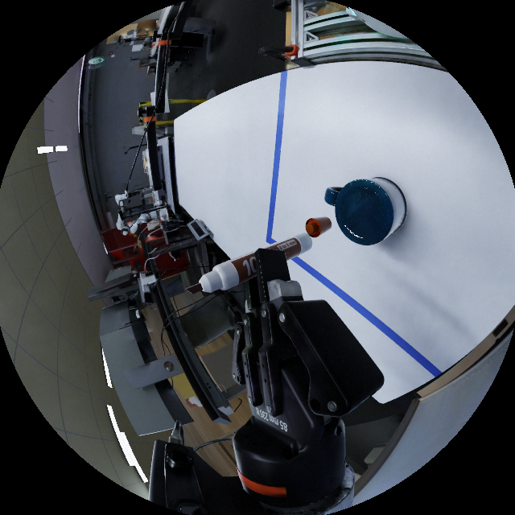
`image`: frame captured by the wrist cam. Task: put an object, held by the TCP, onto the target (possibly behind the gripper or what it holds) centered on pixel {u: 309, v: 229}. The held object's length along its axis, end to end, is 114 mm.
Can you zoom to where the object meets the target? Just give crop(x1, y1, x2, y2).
crop(240, 180, 340, 280)
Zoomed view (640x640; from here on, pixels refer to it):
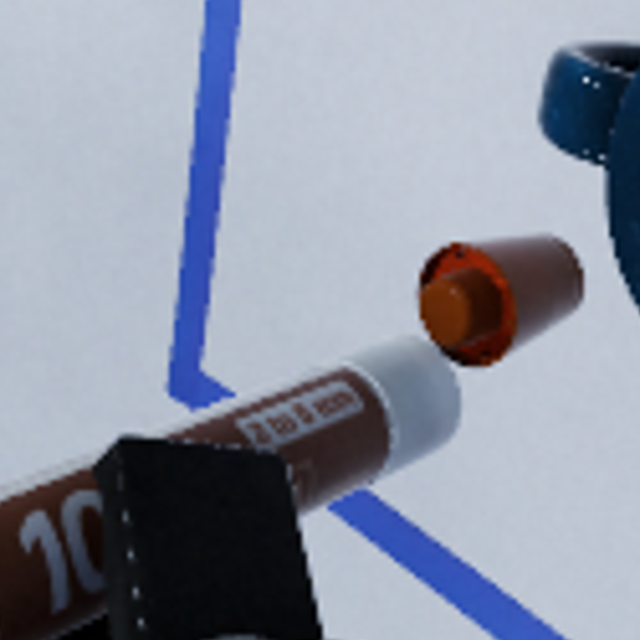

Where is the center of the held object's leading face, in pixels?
(412, 394)

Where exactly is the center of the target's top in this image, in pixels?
(441, 315)

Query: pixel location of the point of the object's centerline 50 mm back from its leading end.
(165, 502)

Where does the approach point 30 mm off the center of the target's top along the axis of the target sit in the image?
(293, 366)

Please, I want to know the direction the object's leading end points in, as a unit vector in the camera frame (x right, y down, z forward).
[0.76, -0.31, 0.57]

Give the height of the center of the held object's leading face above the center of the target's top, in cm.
0.34 cm

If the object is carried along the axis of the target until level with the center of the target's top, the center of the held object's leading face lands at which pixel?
(426, 388)

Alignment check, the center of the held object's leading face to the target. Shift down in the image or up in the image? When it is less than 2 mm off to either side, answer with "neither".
up

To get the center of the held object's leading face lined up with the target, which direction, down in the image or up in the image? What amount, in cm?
up, 0.92 cm

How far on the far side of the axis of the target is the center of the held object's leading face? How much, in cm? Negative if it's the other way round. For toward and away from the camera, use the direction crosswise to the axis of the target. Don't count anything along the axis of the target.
0.80

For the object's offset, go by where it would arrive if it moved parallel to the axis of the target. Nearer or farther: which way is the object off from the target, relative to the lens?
Farther

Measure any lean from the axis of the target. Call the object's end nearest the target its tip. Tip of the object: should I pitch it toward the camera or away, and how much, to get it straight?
Toward, 5.3°

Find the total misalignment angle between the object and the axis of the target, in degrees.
5.3°
